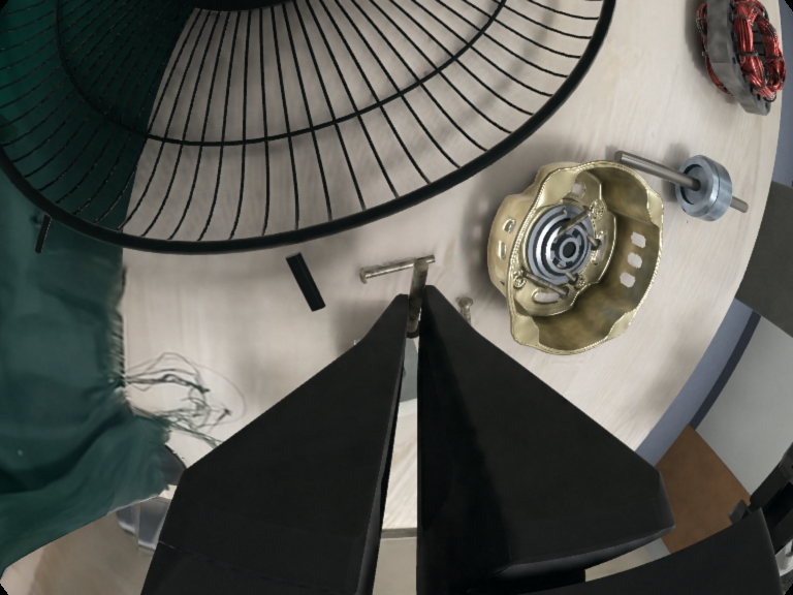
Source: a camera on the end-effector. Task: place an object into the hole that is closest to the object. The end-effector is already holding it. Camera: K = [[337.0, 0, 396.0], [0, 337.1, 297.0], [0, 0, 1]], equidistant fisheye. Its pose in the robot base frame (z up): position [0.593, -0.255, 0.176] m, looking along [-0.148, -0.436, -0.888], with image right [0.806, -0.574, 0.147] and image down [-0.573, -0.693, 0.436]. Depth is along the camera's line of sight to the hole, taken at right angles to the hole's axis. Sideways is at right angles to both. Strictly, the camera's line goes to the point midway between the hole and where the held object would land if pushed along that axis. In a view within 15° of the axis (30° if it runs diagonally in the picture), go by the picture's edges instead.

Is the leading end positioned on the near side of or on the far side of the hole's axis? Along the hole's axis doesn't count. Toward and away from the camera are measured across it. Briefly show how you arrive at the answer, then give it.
Leading end at [410, 331], hole at [392, 373]
Gap along the axis ≈ 31.9 mm
Pushed straight in, it lands at [393, 365]
Its miss has a component of 6.6 px to the far side
Scale that way ≈ 2.32 px/mm
Offset = 6.6 / 2.32 = 2.8 mm
Answer: Far side
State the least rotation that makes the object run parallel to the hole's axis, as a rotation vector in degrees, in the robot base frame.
[5, 1, -6]
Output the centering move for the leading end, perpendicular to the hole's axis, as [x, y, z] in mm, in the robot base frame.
[-1.3, -1.1, 2.6]
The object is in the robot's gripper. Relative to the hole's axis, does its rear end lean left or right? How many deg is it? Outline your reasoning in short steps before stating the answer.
Leading end at [410, 331]
30 mm back along its center line: [420, 271]
If it were straight, that would be at [436, 277]
The difference has a component of 17.2 px left
At about 4.12 px/mm, that's 17.2 / 4.12 = 4.2 mm
Its rear end leans asin(4.2 / 30) = 8° that way, so its leading end points right
Answer: Left, 8°
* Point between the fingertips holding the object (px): [414, 308]
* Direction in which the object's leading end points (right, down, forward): [-0.05, 0.57, 0.82]
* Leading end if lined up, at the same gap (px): [410, 340]
